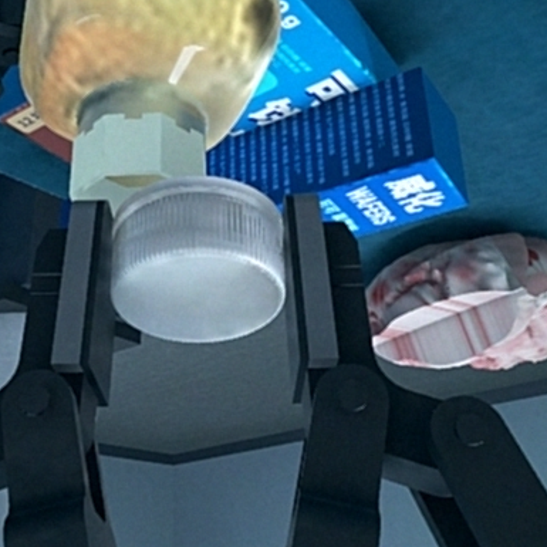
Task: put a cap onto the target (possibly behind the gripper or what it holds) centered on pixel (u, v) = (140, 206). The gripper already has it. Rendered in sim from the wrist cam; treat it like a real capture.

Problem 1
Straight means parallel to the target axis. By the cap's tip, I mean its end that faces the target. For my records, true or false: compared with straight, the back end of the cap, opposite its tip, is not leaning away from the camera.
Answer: True

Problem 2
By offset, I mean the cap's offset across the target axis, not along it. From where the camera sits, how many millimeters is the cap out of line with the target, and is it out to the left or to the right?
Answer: 13 mm, to the right

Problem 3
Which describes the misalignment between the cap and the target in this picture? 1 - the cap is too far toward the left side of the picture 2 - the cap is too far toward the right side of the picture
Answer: 2

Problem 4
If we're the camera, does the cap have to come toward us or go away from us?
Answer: away from us
